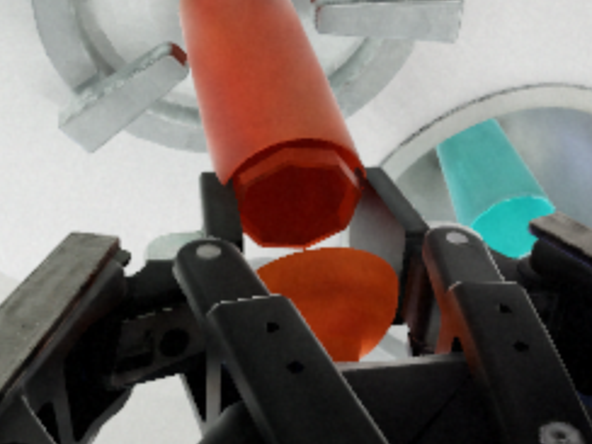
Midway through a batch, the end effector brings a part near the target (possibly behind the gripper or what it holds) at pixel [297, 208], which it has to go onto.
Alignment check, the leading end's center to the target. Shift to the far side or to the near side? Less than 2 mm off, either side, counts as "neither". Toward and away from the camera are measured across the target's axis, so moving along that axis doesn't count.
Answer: Near side
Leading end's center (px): [314, 299]
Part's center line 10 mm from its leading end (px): [321, 340]
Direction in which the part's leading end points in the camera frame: [0.01, -0.73, 0.68]
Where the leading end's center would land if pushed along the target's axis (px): [299, 219]
